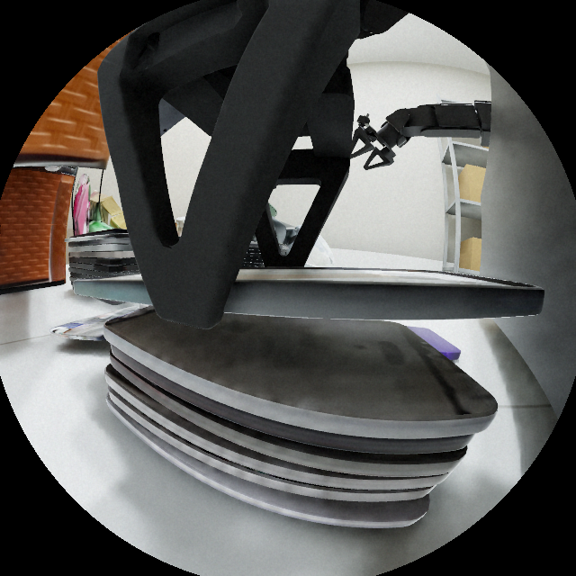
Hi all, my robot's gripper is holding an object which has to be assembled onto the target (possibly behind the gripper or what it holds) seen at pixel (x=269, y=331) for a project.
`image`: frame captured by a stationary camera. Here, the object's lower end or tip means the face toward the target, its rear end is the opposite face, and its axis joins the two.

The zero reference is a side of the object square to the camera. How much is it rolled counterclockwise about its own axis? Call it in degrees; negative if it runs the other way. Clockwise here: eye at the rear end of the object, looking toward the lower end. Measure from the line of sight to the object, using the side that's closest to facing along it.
-20
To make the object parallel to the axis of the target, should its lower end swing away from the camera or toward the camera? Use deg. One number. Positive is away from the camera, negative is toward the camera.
1
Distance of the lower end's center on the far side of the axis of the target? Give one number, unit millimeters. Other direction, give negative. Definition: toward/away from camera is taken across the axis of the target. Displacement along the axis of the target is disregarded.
3.4
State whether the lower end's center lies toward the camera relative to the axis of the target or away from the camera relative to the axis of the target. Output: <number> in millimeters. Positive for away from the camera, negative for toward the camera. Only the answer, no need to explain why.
3.4
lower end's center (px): [264, 286]
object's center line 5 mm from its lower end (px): [264, 272]
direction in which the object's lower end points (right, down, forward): [0.01, 0.99, 0.13]
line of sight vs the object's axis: 83°
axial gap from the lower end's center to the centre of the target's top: 15.6 mm
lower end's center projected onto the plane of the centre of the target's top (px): [262, 328]
